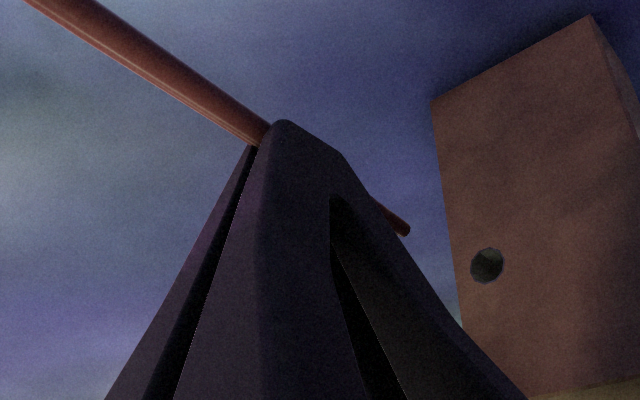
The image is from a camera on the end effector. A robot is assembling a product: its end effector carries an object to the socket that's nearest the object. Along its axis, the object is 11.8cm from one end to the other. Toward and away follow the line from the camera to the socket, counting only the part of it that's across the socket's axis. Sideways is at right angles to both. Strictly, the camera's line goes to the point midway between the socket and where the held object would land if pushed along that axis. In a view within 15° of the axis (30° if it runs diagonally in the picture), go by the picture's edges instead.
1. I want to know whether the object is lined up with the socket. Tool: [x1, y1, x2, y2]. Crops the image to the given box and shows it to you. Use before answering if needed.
[350, 200, 520, 370]
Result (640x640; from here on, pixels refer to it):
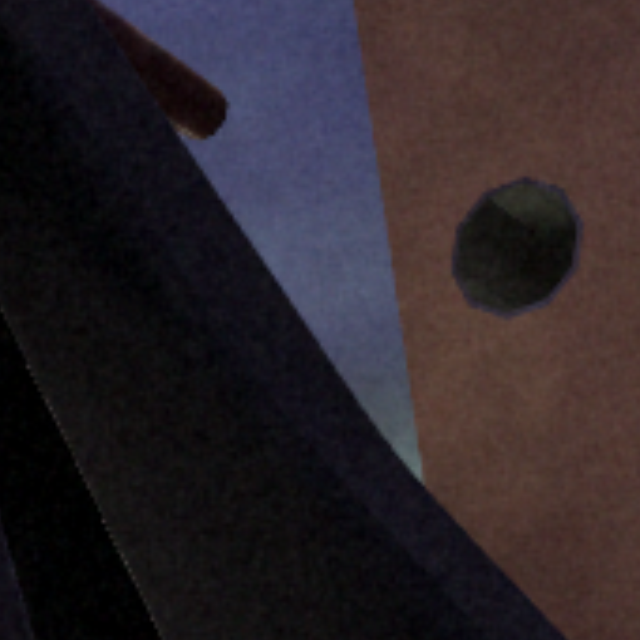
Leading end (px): (205, 115)
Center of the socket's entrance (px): (515, 247)
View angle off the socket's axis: 36°
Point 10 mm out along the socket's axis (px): (423, 180)
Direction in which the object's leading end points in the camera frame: [0.69, 0.44, 0.57]
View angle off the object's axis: 47°
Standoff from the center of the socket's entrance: 26.3 mm
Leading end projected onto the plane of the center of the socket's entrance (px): (475, 299)
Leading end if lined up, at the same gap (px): (251, 55)
